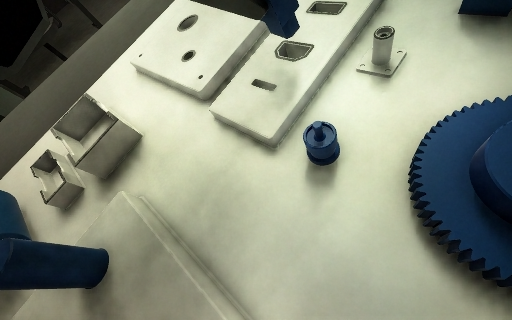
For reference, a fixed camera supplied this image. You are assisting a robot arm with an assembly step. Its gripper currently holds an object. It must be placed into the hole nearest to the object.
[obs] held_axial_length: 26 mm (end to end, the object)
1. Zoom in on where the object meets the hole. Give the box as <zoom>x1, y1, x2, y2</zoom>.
<zoom>230, 0, 350, 120</zoom>
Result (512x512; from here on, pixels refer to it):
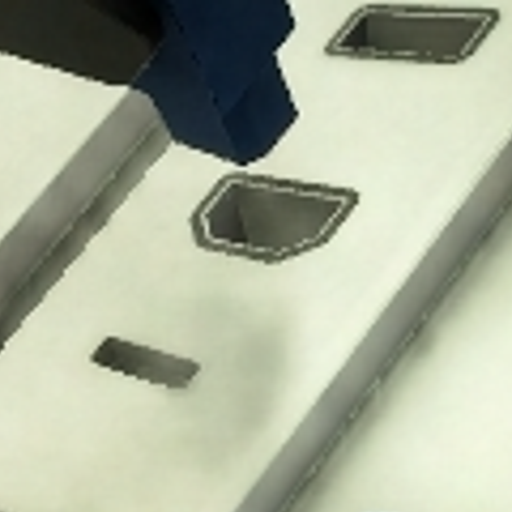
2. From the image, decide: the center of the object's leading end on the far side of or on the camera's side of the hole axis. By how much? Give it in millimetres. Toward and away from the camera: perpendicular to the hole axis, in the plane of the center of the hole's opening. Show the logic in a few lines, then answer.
Bottom at (228, 127), hole at (264, 217)
Gap along the axis ≈ 15.3 mm
Pushed straight in, it lands at (258, 232)
Its miss has a component of 11.8 px towards the camera
Scale that way ≈ 4.73 px/mm
Offset = 11.8 / 4.73 = 2.5 mm
Answer: 2.5 mm to the camera's side
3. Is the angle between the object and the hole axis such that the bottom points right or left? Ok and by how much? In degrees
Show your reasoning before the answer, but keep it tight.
Bottom at (228, 127)
10 mm back along its center line: (195, 56)
If it were straight, that would be at (206, 45)
The difference has a component of 13.0 px left
At about 9.3 px/mm, that's 13.0 / 9.3 = 1.4 mm
Its upper end leans asin(1.4 / 10) = 8° that way, so its bottom points right
Answer: 8° right
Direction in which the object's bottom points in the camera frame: [0.47, 0.32, 0.82]
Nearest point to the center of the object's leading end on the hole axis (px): (236, 111)
